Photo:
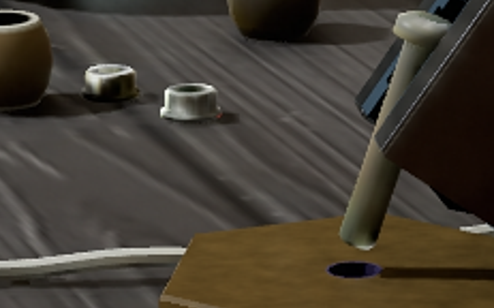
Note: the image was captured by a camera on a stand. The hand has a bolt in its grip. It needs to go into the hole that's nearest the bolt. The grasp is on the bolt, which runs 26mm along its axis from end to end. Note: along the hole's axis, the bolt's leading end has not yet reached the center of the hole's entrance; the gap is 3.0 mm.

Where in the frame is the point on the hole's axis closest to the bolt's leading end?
(354, 242)

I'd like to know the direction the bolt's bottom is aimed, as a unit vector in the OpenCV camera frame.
[-0.30, 0.94, 0.16]

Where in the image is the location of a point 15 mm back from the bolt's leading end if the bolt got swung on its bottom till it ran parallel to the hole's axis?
(354, 108)

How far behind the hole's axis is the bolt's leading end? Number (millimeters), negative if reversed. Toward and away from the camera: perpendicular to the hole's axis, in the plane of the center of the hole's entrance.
-0.4

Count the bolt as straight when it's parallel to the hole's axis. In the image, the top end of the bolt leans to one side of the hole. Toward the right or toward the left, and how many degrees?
Toward the right, 18.6°

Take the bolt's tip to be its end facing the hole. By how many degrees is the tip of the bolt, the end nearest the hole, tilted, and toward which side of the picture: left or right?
18.6° to the left

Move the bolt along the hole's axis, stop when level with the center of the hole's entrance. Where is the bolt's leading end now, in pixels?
(355, 270)

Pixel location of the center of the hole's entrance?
(354, 269)

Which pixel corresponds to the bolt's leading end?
(355, 244)

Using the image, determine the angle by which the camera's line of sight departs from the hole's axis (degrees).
72.8

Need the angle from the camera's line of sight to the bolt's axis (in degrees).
76.3

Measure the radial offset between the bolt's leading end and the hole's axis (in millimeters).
0.4
